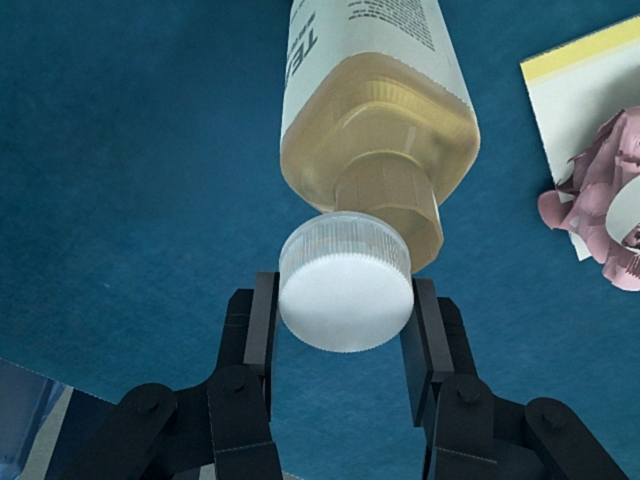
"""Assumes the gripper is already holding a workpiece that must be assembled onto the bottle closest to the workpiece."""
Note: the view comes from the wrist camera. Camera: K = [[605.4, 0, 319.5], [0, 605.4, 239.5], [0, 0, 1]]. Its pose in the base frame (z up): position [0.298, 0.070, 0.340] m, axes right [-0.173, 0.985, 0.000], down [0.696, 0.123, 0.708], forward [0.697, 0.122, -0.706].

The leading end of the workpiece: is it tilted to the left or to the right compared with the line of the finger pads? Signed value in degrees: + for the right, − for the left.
0
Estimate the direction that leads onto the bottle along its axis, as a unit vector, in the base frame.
[0.00, 0.00, -1.00]
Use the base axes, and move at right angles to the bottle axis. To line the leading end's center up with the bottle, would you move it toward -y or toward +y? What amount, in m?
+y, 0.0127 m
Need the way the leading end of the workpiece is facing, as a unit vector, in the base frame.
[0.15, 0.03, -0.99]
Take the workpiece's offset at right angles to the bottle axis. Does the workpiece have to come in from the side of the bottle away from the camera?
Yes
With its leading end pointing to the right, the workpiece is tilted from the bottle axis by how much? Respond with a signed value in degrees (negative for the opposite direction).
-1
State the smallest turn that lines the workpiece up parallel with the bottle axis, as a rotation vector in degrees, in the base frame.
[-2, 8, 0]
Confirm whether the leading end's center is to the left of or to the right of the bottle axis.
left
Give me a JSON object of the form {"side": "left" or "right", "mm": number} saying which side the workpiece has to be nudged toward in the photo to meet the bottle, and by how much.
{"side": "right", "mm": 13.4}
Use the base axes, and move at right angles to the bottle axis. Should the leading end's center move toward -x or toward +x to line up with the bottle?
-x
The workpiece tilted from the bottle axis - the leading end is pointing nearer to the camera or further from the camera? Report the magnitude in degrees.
further, 9 deg
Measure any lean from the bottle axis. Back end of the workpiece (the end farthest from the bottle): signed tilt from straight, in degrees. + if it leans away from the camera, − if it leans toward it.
-9°
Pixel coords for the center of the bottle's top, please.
[388, 243]
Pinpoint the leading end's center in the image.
[344, 264]
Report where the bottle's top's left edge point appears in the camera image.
[334, 247]
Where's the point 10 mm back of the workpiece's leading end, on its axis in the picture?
[345, 287]
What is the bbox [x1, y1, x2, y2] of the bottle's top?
[334, 203, 443, 279]
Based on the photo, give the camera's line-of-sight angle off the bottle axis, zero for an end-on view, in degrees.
46 deg
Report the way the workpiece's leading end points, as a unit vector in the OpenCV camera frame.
[0.01, -0.59, 0.80]
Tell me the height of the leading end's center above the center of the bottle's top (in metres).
0.0063 m
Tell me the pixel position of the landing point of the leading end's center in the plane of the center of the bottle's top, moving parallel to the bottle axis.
[343, 249]
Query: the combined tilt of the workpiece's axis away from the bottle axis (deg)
9 deg
